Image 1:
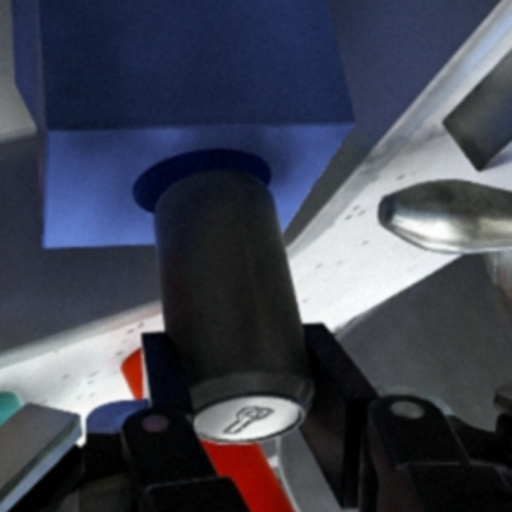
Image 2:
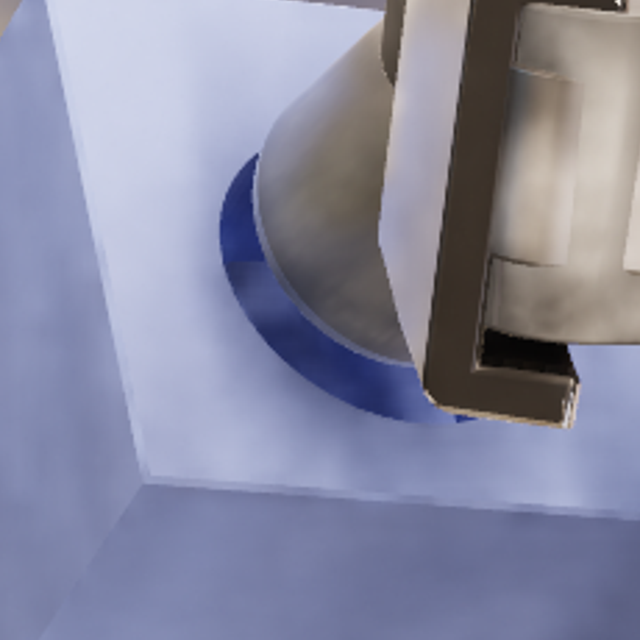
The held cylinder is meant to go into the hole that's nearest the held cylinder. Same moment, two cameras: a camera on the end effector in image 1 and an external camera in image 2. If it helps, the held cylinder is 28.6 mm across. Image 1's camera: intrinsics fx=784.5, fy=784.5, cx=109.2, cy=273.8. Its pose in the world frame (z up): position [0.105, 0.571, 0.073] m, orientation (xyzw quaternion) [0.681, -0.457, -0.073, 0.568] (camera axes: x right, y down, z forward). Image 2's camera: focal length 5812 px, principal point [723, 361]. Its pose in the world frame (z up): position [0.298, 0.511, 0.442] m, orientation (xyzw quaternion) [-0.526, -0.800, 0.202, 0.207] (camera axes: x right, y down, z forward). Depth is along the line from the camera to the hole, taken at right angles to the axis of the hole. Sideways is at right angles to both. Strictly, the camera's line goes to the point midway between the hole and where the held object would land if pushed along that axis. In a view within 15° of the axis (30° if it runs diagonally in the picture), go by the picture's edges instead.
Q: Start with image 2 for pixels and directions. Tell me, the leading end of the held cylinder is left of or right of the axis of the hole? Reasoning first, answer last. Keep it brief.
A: Leading end at [385, 229], hole at [386, 274]
Gap along the axis ≈ 5.2 mm
Pushed straight in, it lands at [362, 263]
Its miss has a component of 26.8 px left
Scale that way ≈ 10.97 px/mm
Offset = 26.8 / 10.97 = 2.4 mm
=> left
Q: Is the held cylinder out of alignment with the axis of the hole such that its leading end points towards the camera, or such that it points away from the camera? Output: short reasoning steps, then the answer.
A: Leading end at [385, 229]
10 mm back along its center line: [437, 184]
If it were straight, that would be at [429, 164]
The difference has a component of 10.1 px towards the camera
At about 7.82 px/mm, that's 10.1 / 7.82 = 1.3 mm
Its rear end leans asin(1.3 / 10) = 7° that way, so its leading end points away from the camera
=> away
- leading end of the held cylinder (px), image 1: [212, 207]
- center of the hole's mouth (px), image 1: [201, 186]
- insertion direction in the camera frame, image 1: [-0.08, -0.92, 0.39]
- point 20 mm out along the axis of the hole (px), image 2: [476, 145]
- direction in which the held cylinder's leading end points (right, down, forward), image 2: [-0.52, 0.39, 0.77]
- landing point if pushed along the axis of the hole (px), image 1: [209, 188]
